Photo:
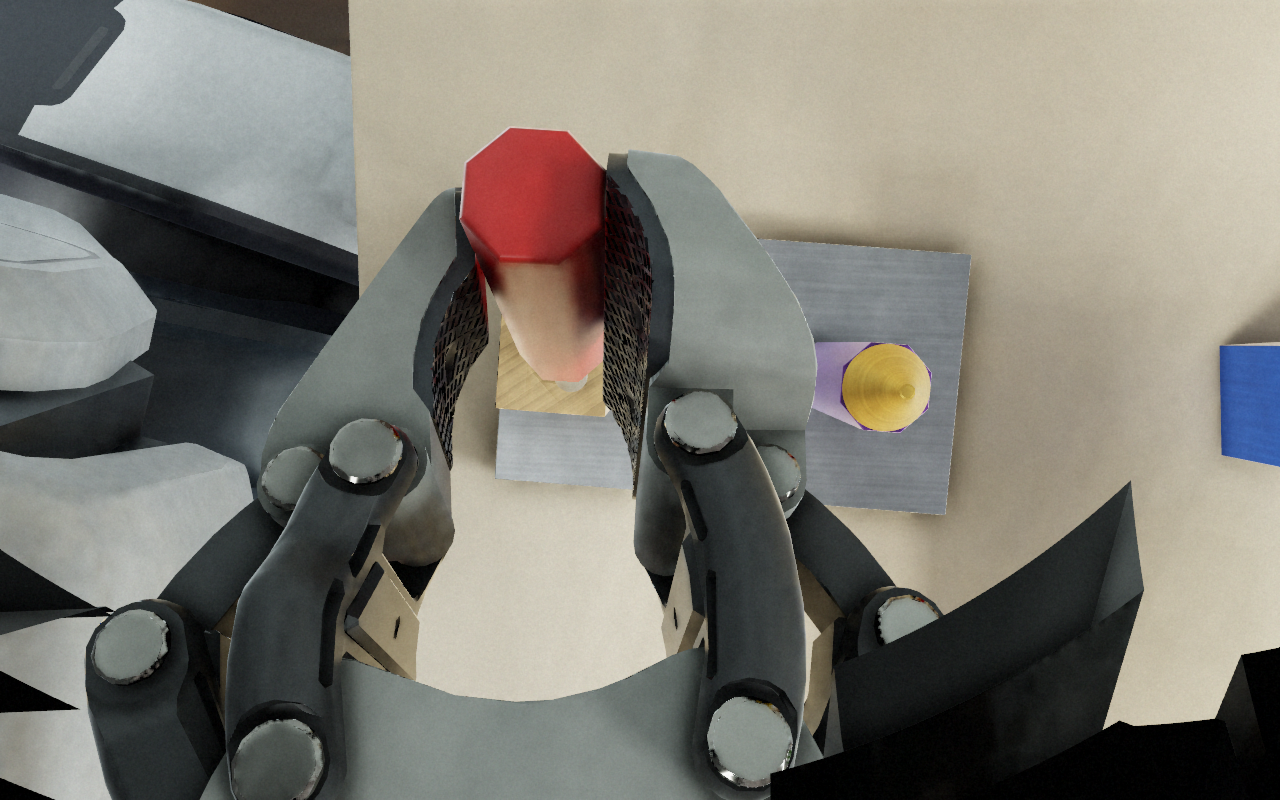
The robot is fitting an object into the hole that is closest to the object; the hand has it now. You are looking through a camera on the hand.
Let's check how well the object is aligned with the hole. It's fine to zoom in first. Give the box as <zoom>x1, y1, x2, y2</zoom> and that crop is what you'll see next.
<zoom>510, 290, 670, 450</zoom>
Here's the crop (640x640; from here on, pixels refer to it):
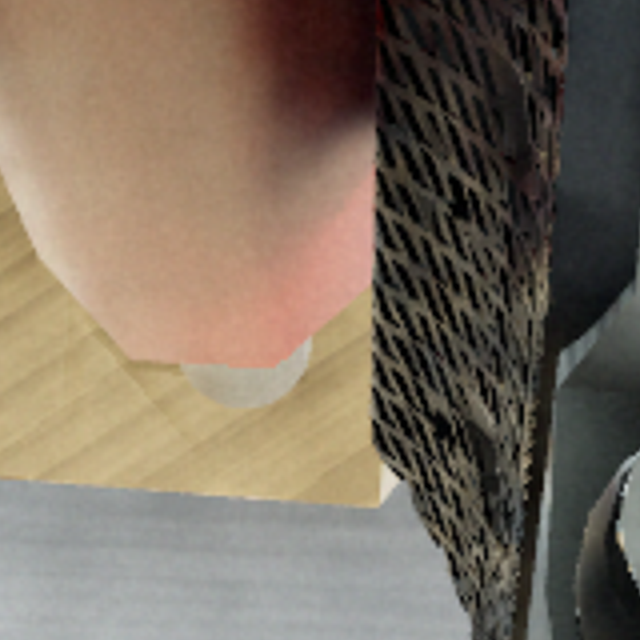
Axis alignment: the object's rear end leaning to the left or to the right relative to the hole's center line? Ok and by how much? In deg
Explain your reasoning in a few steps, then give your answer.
Leading end at (244, 345)
50 mm back along its center line: (205, 156)
If it were straight, that would be at (140, 381)
The difference has a component of 62.9 px to the right
At about 19.82 px/mm, that's 62.9 / 19.82 = 3.2 mm
Its rear end leans asin(3.2 / 50) = 4° that way, so its leading end points to the left
So: Right, 4 deg
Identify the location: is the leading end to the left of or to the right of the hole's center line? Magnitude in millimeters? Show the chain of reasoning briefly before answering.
Leading end at (244, 345), hole at (175, 270)
Gap along the axis ≈ 11.8 mm
Pushed straight in, it lands at (262, 338)
Its miss has a component of 87.1 px to the right
Scale that way ≈ 14.77 px/mm
Offset = 87.1 / 14.77 = 5.9 mm
So: Right, 5.9 mm
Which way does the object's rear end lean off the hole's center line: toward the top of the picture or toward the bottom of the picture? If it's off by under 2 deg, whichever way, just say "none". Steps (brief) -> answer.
Leading end at (244, 345)
50 mm back along its center line: (205, 156)
If it were straight, that would be at (140, 381)
The difference has a component of 225.3 px toward the top of the picture
At about 19.9 px/mm, that's 225.3 / 19.9 = 11.3 mm
Its rear end leans asin(11.3 / 50) = 13° that way, so its leading end points toward the bottom of the picture
So: Up
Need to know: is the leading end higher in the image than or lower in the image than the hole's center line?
Lower
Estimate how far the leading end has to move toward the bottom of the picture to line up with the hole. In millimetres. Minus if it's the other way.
-4.6
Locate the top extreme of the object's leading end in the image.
(244, 280)
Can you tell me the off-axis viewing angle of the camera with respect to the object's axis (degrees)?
11 deg
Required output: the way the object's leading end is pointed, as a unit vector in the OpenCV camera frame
[-0.04, 0.16, 0.99]
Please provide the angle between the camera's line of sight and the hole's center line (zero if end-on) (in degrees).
7 deg
